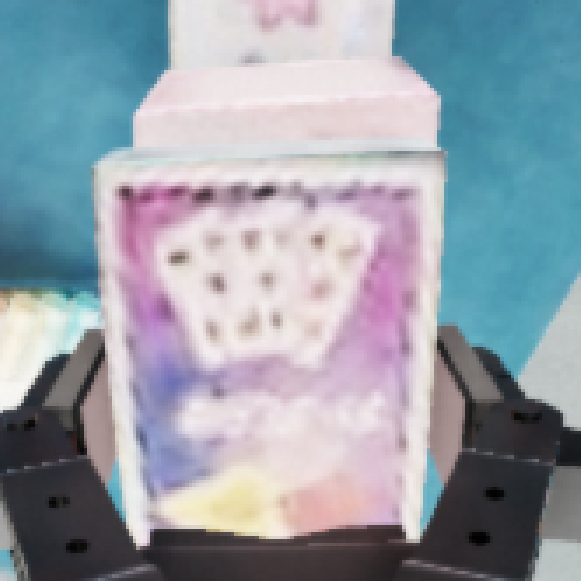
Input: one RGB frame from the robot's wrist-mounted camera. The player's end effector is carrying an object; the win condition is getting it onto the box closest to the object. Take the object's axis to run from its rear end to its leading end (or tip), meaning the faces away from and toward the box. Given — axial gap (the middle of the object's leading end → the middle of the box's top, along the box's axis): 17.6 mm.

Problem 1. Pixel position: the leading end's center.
(270, 362)

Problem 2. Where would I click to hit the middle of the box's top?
(278, 309)

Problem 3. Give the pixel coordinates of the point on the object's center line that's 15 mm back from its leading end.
(271, 394)

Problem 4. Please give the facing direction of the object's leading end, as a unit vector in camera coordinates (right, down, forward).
[-0.03, -0.26, 0.96]

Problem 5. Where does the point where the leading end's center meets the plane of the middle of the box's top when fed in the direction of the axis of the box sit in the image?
(269, 321)

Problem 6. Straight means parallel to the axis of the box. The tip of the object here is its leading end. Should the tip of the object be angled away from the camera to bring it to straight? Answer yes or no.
no

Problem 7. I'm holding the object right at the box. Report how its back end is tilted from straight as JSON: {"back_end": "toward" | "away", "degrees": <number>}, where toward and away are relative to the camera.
{"back_end": "toward", "degrees": 8}

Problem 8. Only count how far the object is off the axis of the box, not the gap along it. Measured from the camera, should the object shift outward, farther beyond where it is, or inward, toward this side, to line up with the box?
Inward
